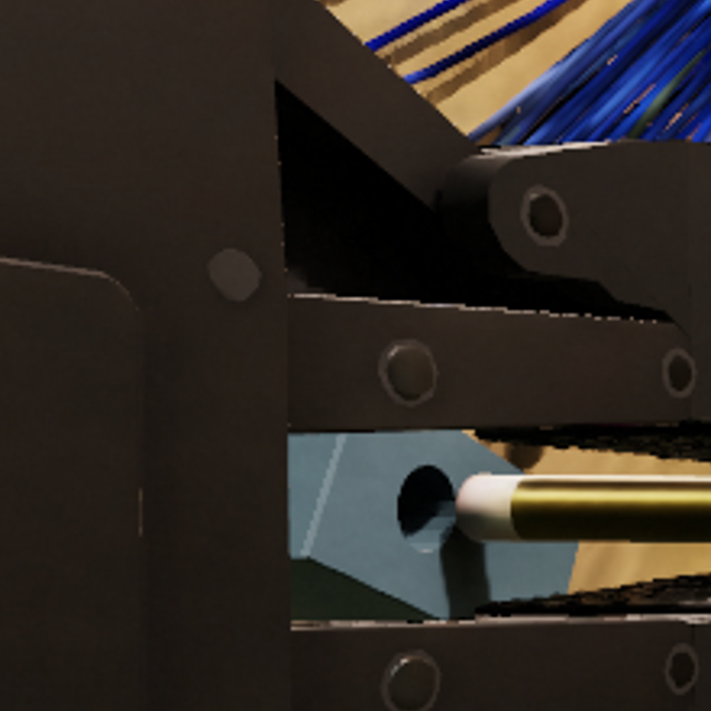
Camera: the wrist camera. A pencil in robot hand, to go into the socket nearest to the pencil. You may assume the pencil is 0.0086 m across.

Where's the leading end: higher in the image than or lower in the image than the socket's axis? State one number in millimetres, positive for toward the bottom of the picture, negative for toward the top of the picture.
-0.1
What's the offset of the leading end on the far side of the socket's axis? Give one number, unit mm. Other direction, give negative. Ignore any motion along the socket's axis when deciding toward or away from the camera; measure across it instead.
5.2
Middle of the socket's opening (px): (427, 508)
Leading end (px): (471, 507)
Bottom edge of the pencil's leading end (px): (470, 541)
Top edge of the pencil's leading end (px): (472, 474)
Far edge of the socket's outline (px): (456, 508)
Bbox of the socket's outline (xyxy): [397, 465, 456, 551]
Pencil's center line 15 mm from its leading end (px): (596, 509)
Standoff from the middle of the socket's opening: 2.0 mm
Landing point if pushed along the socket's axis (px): (455, 507)
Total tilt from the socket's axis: 1°
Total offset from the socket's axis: 5.2 mm
